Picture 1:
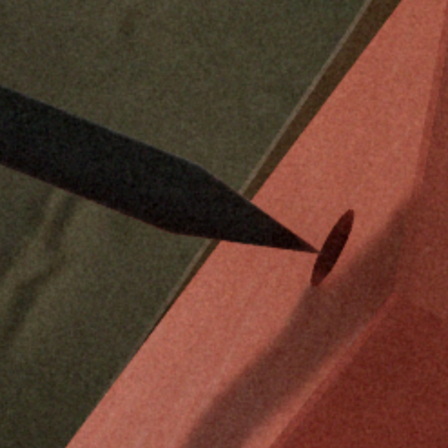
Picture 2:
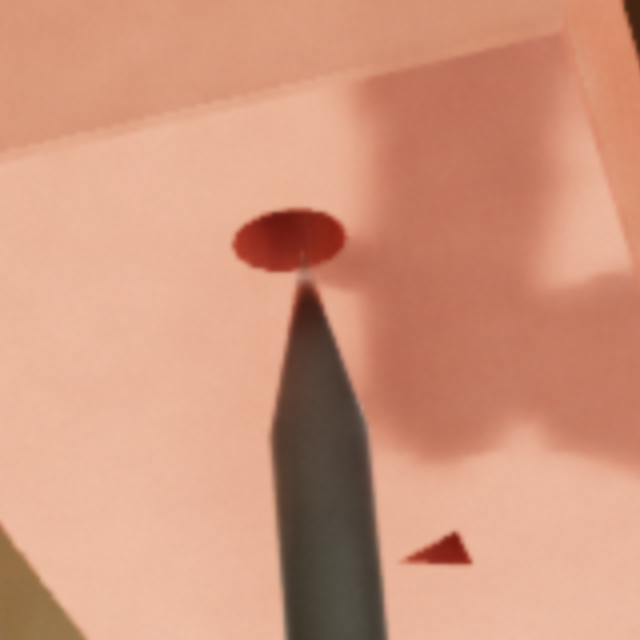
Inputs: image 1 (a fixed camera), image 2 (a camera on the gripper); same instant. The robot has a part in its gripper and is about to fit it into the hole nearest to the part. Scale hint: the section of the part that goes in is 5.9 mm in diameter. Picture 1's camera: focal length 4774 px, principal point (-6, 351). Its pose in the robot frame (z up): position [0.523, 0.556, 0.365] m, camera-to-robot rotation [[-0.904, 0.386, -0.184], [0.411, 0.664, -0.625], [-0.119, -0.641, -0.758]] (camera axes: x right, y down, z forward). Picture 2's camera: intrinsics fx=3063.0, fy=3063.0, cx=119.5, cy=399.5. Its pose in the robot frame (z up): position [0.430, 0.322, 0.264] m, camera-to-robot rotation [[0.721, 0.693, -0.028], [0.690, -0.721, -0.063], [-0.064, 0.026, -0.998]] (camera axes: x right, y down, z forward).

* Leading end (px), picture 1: (324, 254)
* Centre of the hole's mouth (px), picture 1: (332, 248)
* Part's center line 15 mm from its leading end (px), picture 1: (149, 185)
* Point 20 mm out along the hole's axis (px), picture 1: (112, 134)
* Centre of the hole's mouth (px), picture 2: (289, 240)
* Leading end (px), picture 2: (302, 247)
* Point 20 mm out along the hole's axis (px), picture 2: (321, 532)
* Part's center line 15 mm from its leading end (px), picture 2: (324, 481)
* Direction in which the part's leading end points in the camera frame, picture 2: [-0.07, -0.93, 0.35]
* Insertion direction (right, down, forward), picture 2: [-0.06, -0.86, 0.51]
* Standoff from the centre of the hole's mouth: 0.4 mm
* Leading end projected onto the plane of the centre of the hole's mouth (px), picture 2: (301, 242)
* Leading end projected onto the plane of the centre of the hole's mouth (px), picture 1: (328, 256)
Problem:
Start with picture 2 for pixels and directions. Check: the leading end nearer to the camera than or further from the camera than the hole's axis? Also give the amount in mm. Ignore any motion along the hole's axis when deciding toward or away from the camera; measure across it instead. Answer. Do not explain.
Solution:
0.3 mm further
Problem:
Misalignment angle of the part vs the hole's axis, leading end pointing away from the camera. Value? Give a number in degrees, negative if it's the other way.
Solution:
-10.0
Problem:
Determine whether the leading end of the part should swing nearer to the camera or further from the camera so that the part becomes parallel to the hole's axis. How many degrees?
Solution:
10.0° further
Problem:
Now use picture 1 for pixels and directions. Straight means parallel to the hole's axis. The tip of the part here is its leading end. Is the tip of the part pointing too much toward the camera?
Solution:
Yes
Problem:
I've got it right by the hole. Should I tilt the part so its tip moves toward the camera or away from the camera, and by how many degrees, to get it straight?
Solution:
Tip away from the camera, 8.3°
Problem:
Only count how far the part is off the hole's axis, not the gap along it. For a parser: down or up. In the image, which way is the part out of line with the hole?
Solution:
down
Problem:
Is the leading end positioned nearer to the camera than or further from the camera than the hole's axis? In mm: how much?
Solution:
0.2 mm nearer
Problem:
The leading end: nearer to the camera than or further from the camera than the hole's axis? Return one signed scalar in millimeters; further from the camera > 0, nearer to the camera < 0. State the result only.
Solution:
-0.2
